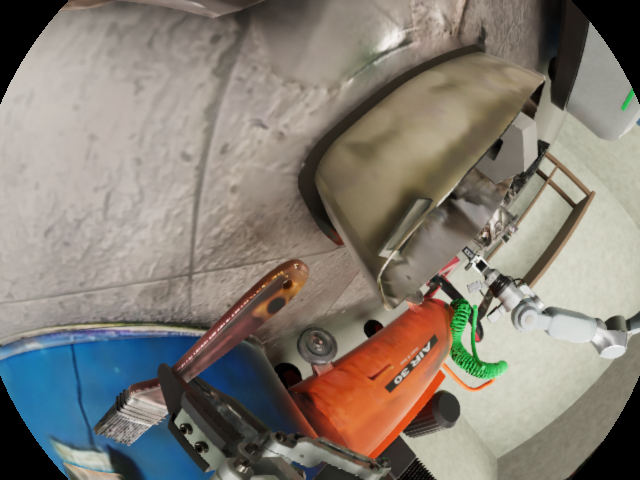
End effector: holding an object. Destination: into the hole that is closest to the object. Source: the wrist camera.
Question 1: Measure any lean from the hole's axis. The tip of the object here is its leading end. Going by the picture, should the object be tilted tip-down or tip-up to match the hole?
tip-down
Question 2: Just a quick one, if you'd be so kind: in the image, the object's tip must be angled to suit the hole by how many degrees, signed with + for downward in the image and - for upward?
+11°
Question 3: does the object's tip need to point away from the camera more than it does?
yes
